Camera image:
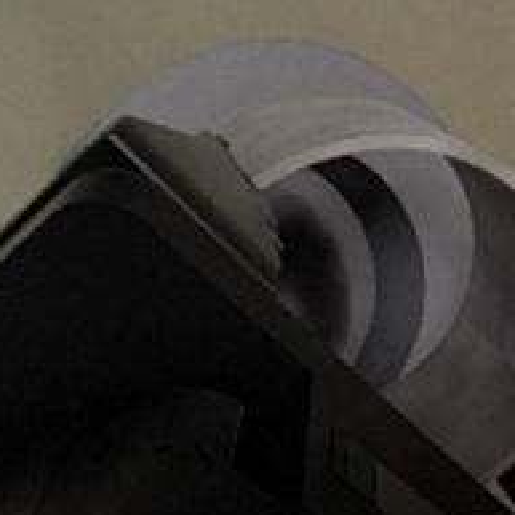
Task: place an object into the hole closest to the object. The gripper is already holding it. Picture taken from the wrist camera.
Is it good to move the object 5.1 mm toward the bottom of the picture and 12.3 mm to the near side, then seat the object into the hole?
No. That move goes the wrong way. Swing the object's tail end 22° toward the top of the picture and 15° to the far side, pivoting on its leading end. Move the object 5.1 mm toward the bottom of the picture and 12.3 mm to the far side. Then guide it straight in.
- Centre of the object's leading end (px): (320, 265)
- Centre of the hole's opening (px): (304, 286)
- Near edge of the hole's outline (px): (161, 289)
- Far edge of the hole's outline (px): (425, 282)
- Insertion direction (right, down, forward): [-0.47, 0.11, 0.88]
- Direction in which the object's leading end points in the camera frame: [-0.22, -0.26, 0.94]
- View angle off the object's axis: 24°
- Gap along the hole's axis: 32.6 mm
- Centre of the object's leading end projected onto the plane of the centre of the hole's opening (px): (263, 268)
